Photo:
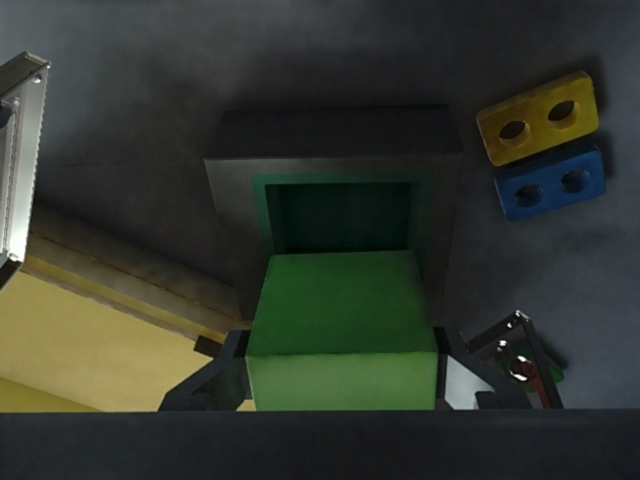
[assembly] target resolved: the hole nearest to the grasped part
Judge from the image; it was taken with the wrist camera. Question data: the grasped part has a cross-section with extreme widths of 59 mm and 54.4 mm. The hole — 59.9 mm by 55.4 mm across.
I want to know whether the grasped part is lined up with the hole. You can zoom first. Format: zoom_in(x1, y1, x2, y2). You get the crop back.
zoom_in(180, 90, 570, 480)
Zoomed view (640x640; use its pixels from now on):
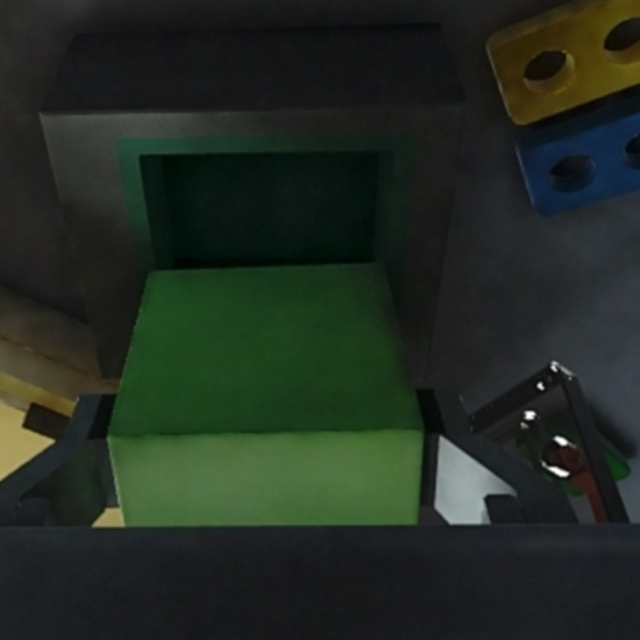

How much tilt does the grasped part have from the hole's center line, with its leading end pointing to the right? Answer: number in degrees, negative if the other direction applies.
-1

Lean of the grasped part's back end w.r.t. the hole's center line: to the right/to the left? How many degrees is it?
Right, 1°

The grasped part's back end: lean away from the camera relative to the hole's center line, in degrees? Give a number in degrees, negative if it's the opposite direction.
-11

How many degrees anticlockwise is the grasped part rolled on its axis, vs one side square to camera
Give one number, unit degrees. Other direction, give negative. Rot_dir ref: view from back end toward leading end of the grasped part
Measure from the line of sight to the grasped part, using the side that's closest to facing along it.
2

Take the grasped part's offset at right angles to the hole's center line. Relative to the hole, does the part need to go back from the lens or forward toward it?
Forward toward the lens, 29.1 mm.

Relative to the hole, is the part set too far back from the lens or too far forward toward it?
Too far back from the lens, 29.1 mm.
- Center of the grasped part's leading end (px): (269, 353)
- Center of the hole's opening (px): (268, 244)
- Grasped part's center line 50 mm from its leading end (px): (269, 493)
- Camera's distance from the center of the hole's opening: 20.3 cm
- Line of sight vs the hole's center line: 39°
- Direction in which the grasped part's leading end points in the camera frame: [0.04, -0.48, 0.88]
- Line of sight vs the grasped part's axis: 36°
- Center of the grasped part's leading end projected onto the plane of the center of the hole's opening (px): (270, 325)
